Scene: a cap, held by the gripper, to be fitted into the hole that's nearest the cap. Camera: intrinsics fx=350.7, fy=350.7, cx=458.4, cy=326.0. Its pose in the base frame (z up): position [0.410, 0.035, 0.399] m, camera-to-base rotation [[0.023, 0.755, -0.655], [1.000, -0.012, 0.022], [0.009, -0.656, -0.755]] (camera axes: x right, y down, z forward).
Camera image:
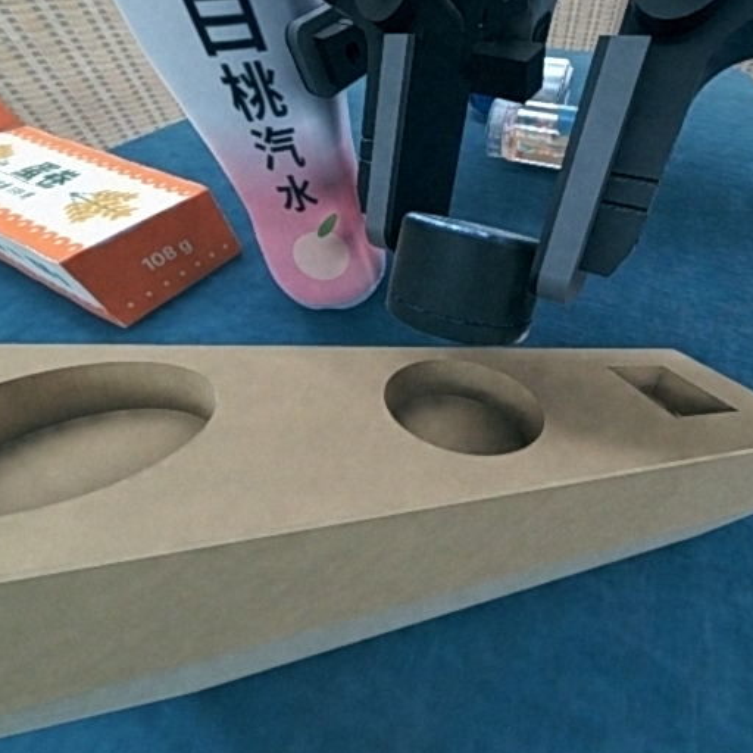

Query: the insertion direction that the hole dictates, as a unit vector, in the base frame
[0.45, -0.18, -0.87]

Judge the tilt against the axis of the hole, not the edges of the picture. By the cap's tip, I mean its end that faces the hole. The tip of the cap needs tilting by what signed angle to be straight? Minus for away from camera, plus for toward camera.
-3°

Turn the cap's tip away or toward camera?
away

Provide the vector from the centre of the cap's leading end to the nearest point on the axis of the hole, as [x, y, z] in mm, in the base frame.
[3.0, 4.8, 0.5]

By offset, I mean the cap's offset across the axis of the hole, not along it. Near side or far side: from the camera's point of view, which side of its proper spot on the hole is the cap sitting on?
Far side

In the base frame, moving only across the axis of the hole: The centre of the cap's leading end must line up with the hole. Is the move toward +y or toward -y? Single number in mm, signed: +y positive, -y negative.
4.8
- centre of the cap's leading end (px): (457,316)
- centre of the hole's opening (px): (465,397)
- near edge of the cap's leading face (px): (449,341)
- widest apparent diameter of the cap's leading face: 145 px
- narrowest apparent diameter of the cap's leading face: 44 px
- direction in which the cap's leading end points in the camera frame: [-0.21, 0.92, 0.32]
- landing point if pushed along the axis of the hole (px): (444,388)
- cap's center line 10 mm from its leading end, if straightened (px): (466,271)
